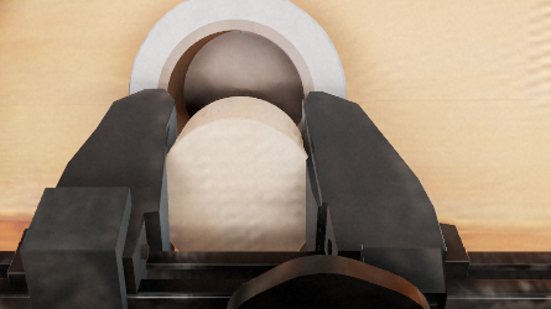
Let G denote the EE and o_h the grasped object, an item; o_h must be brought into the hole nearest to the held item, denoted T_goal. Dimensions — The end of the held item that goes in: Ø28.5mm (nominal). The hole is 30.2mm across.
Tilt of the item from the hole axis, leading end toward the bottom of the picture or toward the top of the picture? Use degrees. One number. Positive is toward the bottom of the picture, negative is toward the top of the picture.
-0.8
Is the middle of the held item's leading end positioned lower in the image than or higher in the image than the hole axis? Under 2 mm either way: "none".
Lower
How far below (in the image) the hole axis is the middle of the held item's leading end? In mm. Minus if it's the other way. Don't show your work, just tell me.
+13
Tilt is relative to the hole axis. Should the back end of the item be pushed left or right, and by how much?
Left, 5.4°
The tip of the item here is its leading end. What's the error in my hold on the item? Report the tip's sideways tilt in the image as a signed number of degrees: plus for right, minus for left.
-5.4°
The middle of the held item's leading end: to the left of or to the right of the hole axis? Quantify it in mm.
2 mm right
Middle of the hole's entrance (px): (234, 100)
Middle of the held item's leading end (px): (240, 161)
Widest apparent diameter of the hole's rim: 139 px
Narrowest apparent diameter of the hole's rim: 135 px
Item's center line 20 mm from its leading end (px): (237, 182)
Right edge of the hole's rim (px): (304, 101)
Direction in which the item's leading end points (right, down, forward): [0.07, -0.16, 0.99]
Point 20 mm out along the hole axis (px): (220, 110)
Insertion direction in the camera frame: [0.17, -0.14, 0.98]
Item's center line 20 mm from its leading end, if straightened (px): (227, 180)
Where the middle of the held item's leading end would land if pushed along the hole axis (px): (242, 158)
